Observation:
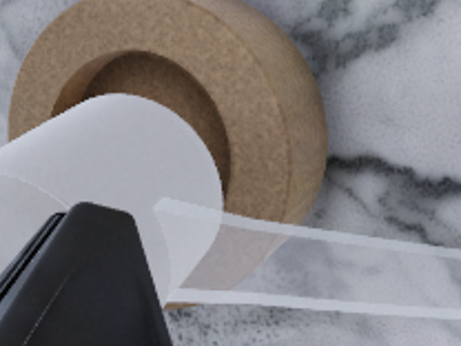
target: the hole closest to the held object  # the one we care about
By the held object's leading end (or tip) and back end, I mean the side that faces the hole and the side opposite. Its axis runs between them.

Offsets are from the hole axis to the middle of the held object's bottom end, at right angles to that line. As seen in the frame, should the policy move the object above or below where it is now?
Above

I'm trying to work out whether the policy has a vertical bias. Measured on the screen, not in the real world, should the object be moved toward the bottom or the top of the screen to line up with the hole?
Top

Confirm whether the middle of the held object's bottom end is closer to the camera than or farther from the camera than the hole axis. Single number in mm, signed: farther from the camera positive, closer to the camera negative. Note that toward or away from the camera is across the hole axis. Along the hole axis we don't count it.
-1.5

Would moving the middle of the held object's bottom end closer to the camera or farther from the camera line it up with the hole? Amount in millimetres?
1.5 mm farther

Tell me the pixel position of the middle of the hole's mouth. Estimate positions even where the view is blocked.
(132, 155)

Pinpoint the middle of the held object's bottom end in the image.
(136, 184)

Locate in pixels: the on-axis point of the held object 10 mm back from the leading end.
(115, 201)

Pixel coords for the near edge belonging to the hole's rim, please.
(221, 117)

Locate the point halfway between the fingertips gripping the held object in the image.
(89, 213)

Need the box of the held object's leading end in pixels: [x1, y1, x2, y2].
[57, 93, 224, 267]

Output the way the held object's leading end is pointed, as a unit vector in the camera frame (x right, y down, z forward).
[0.43, -0.35, 0.83]

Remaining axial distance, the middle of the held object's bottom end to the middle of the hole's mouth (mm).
5.4 mm

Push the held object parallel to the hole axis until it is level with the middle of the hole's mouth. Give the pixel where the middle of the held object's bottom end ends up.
(147, 178)

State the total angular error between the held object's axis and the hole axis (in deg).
10
